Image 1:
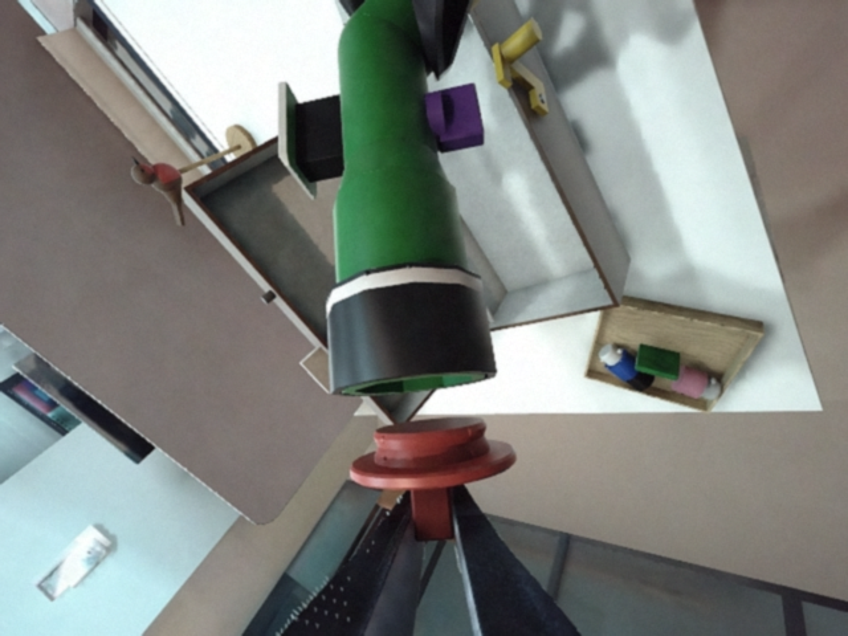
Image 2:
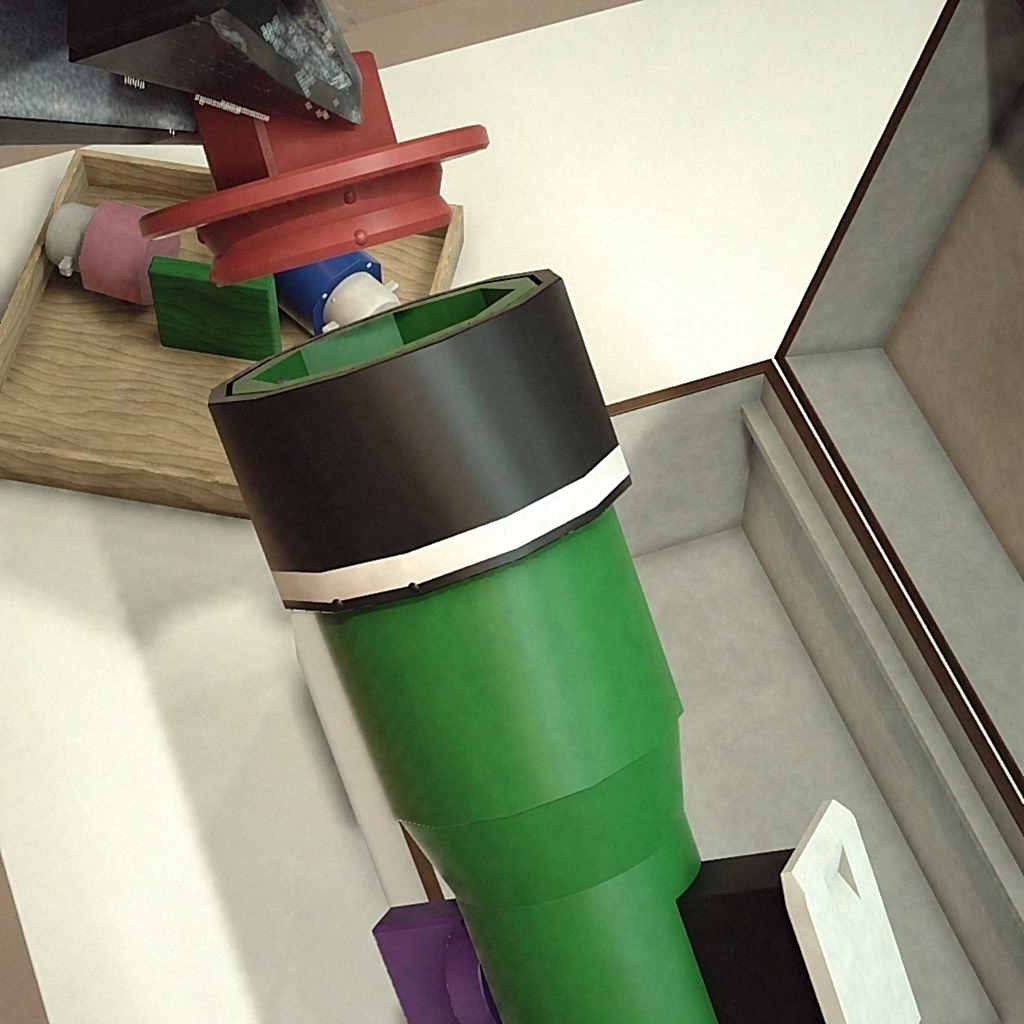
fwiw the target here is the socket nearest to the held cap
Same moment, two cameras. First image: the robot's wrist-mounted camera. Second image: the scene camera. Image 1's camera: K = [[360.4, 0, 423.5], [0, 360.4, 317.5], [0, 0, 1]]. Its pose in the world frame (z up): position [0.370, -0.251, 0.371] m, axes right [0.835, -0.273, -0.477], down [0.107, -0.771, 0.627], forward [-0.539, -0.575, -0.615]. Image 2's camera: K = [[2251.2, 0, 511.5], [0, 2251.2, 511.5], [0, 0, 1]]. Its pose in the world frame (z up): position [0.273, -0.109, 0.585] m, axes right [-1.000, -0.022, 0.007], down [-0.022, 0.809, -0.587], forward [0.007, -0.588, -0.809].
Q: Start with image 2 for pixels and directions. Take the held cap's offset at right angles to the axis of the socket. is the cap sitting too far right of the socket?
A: no

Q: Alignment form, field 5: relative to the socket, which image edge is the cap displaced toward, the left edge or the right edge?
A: Left edge

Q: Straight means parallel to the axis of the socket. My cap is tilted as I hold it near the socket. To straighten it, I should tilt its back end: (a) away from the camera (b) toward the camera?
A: b

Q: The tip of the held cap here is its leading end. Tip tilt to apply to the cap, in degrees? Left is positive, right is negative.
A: -4°

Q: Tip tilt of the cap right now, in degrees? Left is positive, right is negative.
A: +4°

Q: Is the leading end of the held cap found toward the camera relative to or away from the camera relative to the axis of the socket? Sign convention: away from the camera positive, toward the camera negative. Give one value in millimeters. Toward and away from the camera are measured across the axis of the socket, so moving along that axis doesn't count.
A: 2.2
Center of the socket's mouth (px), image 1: (415, 385)
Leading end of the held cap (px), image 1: (429, 424)
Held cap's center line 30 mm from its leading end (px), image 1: (438, 513)
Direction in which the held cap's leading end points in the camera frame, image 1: [-0.10, -0.98, 0.17]
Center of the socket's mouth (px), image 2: (383, 333)
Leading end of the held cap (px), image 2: (335, 255)
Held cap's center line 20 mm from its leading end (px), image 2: (301, 134)
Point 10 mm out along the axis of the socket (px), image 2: (362, 275)
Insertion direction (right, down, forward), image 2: [0.33, 0.92, 0.22]
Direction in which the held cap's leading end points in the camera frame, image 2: [0.26, 0.95, 0.14]
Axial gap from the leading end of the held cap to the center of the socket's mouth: 14.4 mm
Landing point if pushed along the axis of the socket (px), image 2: (365, 338)
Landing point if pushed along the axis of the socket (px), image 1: (425, 384)
